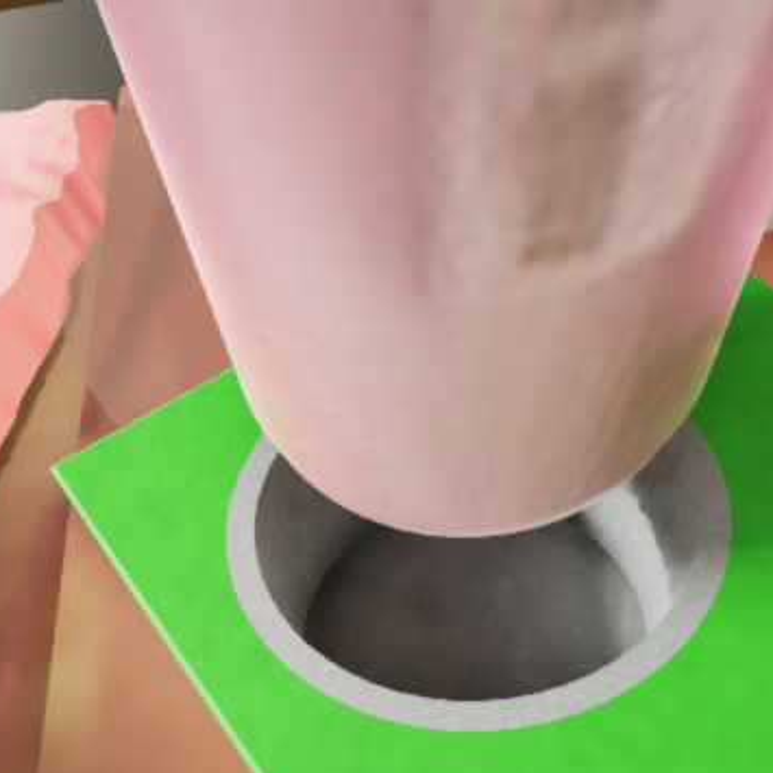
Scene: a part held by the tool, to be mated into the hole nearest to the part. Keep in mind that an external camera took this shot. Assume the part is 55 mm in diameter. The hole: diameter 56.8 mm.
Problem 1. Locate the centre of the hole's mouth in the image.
x=470, y=504

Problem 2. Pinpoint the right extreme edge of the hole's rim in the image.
x=698, y=497

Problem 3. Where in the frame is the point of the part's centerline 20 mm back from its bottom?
x=469, y=199

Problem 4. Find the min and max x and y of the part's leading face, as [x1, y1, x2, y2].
[256, 179, 693, 543]

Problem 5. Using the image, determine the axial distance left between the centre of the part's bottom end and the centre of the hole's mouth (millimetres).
13

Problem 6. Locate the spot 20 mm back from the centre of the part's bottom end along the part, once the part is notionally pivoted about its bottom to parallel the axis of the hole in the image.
x=468, y=174

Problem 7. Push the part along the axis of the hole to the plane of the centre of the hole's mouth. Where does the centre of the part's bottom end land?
x=469, y=427

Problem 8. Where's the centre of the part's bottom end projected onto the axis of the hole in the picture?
x=470, y=427

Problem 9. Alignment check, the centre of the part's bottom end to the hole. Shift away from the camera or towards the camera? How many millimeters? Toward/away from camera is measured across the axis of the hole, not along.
13 mm towards

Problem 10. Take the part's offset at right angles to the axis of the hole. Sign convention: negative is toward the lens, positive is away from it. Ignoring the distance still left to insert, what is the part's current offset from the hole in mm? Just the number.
13

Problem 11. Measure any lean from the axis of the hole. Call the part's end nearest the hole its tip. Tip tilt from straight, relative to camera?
11° away from the camera.

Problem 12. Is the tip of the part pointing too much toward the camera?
No
